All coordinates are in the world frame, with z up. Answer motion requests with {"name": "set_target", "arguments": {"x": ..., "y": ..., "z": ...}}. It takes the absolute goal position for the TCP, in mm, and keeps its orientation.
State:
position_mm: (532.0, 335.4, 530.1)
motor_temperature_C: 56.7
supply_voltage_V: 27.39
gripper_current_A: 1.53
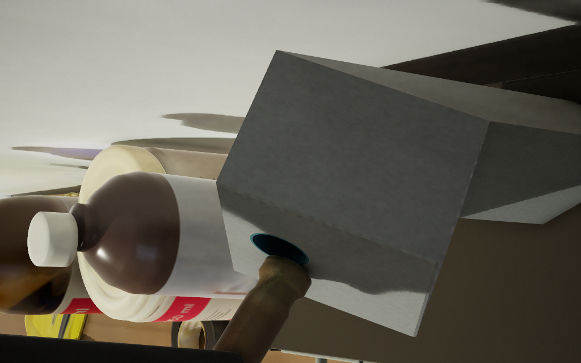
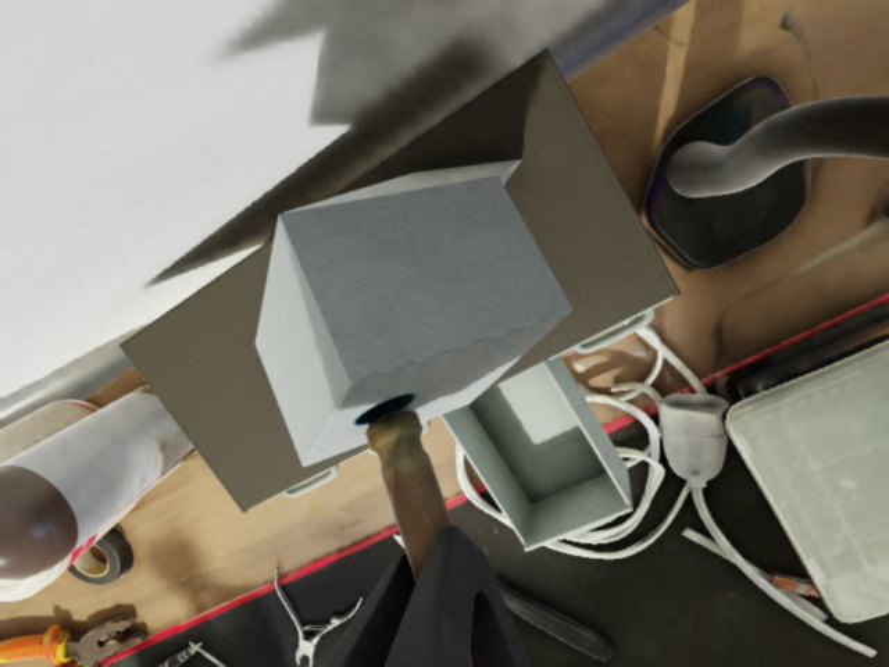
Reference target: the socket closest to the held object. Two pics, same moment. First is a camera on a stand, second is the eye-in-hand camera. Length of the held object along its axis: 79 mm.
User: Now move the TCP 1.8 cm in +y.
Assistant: {"name": "set_target", "arguments": {"x": 532.0, "y": 353.4, "z": 530.1}}

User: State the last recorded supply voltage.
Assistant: 27.39 V
